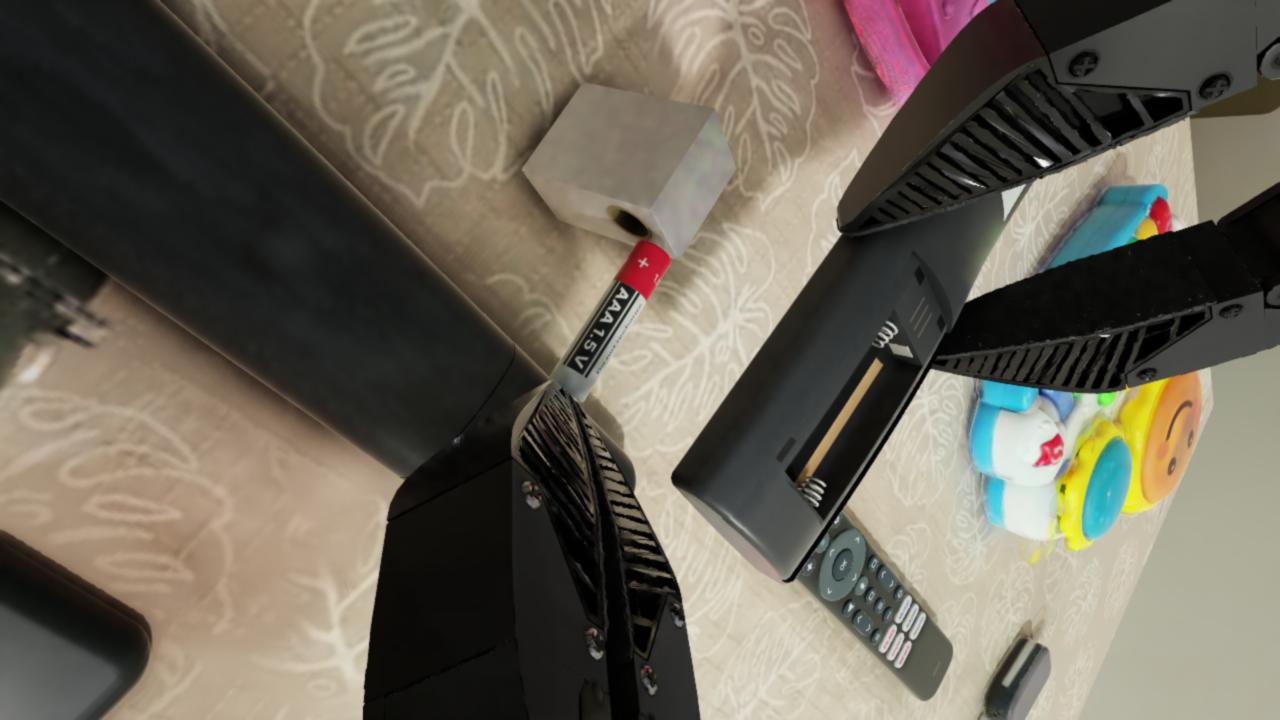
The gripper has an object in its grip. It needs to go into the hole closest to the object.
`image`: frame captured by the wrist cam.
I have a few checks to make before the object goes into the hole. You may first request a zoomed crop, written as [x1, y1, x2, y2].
[550, 200, 740, 390]
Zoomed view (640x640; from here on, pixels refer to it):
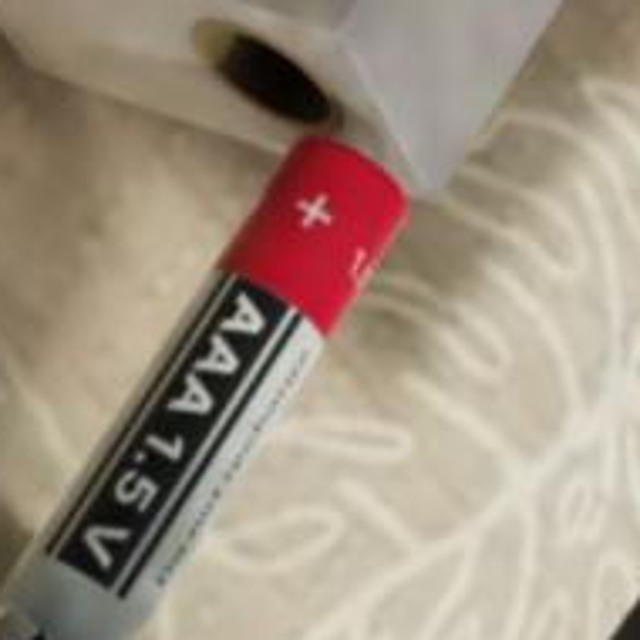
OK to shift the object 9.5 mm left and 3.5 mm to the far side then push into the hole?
Yes. It's already straight, so go ahead.
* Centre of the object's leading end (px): [360, 161]
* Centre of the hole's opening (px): [267, 77]
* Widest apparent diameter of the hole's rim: 147 px
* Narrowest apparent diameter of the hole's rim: 54 px
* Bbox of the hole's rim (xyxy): [204, 29, 330, 123]
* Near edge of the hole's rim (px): [280, 53]
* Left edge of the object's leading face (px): [305, 125]
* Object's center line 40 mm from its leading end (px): [80, 599]
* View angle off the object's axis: 69 deg
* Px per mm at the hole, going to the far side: 4.8
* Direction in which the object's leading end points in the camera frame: [0.51, -0.83, 0.22]
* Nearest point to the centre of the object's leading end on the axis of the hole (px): [248, 107]
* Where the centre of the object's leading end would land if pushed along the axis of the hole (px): [379, 131]
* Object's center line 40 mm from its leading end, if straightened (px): [82, 600]
